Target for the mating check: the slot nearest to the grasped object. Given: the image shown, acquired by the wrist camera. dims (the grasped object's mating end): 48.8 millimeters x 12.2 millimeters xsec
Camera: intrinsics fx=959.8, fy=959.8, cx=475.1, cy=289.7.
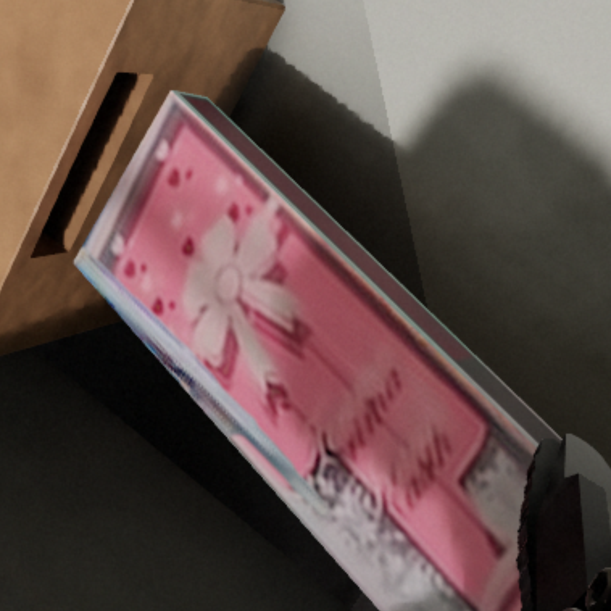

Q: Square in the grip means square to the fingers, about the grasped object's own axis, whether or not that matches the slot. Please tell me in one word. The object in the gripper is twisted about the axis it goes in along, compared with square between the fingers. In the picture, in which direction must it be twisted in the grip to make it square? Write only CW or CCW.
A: CCW

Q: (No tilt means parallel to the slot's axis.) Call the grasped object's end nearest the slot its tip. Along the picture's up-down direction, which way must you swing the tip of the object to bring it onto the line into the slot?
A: Downward

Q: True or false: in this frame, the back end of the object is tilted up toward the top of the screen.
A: False

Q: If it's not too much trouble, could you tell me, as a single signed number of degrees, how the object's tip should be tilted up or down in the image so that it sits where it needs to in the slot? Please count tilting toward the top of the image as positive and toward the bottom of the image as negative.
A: -7°

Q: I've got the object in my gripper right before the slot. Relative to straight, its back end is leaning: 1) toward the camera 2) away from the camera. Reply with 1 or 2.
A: 1

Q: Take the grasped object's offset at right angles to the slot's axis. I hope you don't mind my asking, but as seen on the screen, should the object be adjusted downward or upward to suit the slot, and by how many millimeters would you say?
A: Downward, 4.3 mm
